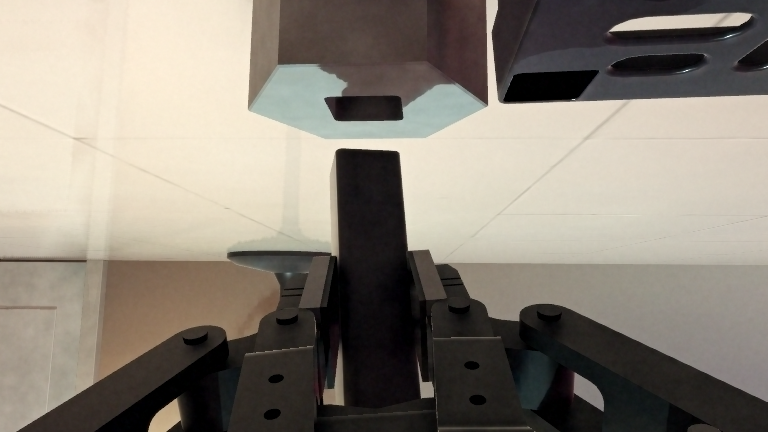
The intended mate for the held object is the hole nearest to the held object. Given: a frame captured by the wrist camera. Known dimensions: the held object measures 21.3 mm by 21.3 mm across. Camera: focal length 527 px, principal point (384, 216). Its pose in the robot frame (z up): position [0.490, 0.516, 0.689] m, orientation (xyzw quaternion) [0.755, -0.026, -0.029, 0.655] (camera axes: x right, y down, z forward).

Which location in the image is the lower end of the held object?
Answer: (363, 164)
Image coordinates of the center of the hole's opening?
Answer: (365, 109)
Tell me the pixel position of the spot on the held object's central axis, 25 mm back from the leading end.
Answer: (367, 233)
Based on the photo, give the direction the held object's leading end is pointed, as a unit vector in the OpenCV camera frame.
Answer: [-0.06, -0.92, 0.39]
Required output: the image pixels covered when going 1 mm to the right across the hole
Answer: 2.8
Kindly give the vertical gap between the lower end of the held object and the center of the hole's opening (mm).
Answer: 21.2
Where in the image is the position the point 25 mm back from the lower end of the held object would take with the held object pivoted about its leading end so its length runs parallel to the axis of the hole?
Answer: (362, 238)
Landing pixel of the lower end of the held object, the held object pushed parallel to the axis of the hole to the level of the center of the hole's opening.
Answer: (364, 104)
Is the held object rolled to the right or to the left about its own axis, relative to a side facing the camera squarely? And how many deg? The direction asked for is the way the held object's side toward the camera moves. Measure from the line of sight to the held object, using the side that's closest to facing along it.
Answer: 11° right
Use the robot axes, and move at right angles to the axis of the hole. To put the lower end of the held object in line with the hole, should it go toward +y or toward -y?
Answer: -y
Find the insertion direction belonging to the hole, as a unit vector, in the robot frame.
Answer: [0.00, 0.00, -1.00]
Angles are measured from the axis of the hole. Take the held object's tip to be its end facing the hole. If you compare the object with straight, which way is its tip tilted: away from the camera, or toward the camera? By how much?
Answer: Away from the camera, 15 degrees
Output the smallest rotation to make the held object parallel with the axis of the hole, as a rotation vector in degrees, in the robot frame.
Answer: [14, -5, 0]
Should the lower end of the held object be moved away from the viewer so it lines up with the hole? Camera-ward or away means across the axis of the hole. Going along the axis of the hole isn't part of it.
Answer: yes
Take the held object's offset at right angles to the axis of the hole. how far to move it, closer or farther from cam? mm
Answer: farther, 4.6 mm
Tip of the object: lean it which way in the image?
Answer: Right
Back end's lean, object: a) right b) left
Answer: a
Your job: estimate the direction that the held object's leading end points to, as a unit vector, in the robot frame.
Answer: [-0.09, -0.25, -0.96]
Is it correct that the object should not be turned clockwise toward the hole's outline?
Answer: Yes
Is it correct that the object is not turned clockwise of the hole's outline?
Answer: No
